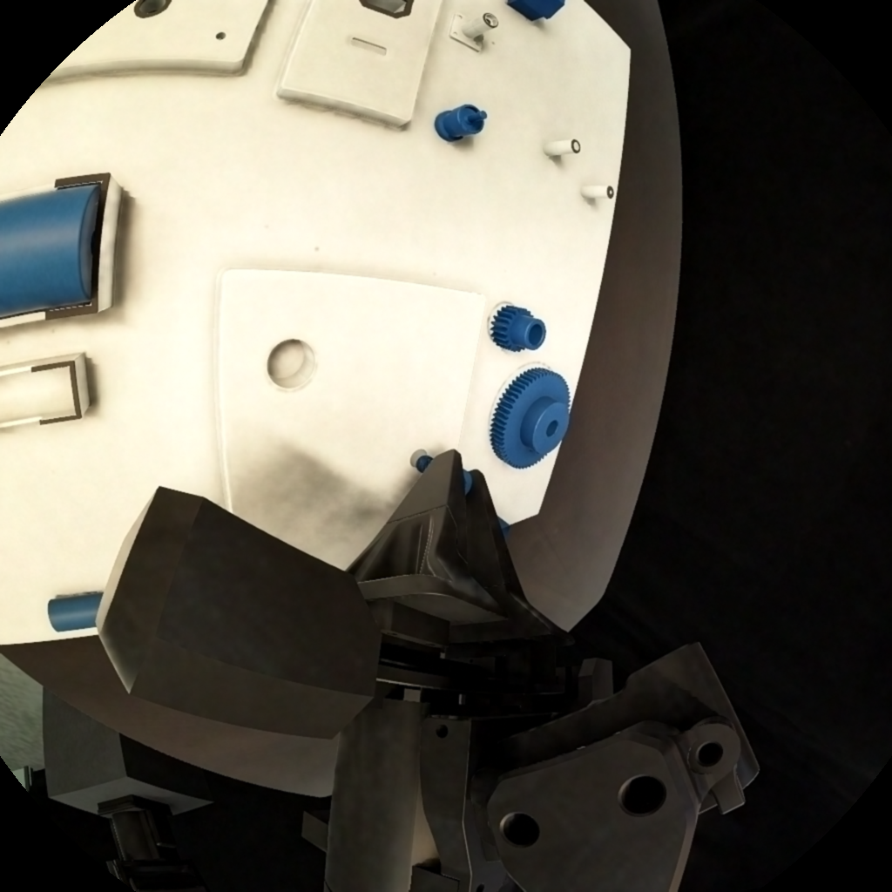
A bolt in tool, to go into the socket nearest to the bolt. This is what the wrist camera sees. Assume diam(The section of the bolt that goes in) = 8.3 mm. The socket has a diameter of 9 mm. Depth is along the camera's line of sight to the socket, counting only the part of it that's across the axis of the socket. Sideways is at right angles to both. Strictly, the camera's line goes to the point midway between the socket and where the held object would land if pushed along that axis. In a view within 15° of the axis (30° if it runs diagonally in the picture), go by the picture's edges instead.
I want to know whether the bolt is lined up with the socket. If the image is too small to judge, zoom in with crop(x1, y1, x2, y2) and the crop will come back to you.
crop(380, 410, 480, 510)
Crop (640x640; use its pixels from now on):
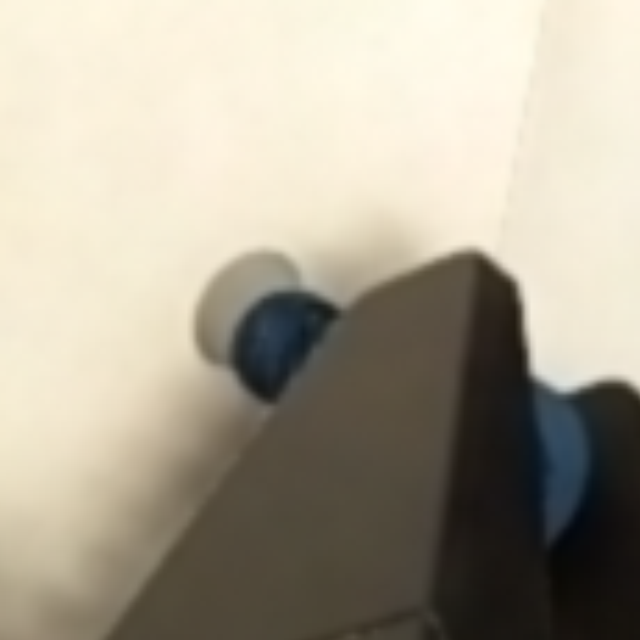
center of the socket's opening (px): (250, 310)
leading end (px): (282, 343)
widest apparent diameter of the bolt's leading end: 117 px
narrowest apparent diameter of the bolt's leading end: 95 px
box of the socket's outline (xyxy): [195, 252, 303, 368]
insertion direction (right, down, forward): [-0.59, -0.41, 0.70]
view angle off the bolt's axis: 35.2 deg
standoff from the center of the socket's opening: 1.1 mm
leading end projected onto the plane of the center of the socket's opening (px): (273, 335)

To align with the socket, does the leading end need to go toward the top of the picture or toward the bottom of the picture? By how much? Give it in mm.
up, 0.3 mm

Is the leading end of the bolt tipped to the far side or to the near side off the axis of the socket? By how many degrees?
far side, 9.9 deg

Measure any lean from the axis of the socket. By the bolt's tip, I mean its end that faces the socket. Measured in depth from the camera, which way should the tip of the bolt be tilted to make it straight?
Toward the camera

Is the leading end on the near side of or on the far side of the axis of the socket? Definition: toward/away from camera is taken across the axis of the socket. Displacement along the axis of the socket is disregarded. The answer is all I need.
far side

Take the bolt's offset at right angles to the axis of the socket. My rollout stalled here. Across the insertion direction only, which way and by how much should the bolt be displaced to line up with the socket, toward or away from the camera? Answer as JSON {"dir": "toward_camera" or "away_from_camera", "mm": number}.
{"dir": "toward_camera", "mm": 3.3}
